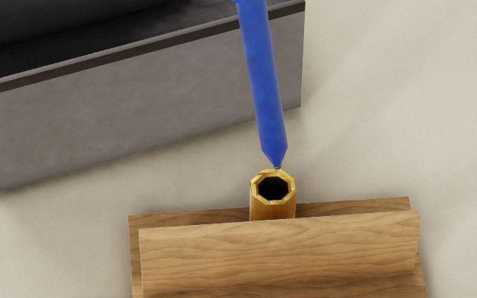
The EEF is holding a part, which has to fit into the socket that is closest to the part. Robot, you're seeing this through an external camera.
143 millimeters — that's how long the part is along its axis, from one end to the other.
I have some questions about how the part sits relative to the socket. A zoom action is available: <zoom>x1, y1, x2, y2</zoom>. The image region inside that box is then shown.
<zoom>220, 100, 350, 230</zoom>
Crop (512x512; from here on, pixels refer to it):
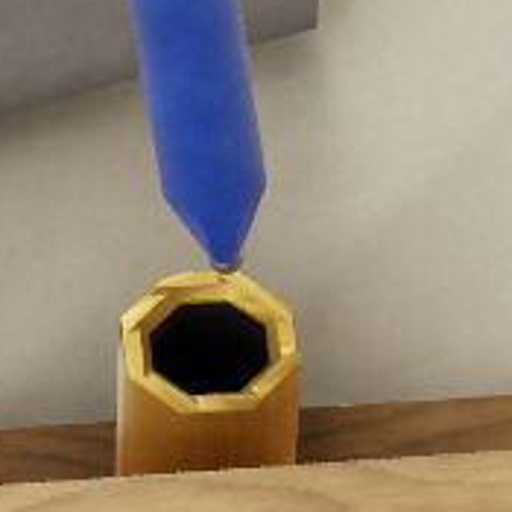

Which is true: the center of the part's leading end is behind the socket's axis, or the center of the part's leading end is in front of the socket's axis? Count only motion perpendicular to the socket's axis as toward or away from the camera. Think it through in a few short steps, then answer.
Lower end at [228, 267], socket at [210, 340]
Gap along the axis ≈ 3.0 mm
Pushed straight in, it lands at [227, 285]
Its miss has a component of 55.2 px away from the viewer
Scale that way ≈ 8.3 px/mm
Offset = 55.2 / 8.3 = 6.7 mm
Answer: Behind

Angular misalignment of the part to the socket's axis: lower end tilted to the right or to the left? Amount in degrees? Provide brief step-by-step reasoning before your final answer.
Lower end at [228, 267]
30 mm back along its center line: [196, 73]
If it were straight, that would be at [234, 74]
The difference has a component of 38.0 px to the left
At about 10.72 px/mm, that's 38.0 / 10.72 = 3.5 mm
Its top leans asin(3.5 / 30) = 7° that way, so its lower end points to the right
Answer: 7° right
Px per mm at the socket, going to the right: 10.3
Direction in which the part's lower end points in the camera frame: [0.12, 0.61, 0.78]
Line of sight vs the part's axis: 38°
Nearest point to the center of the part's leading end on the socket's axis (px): [210, 322]
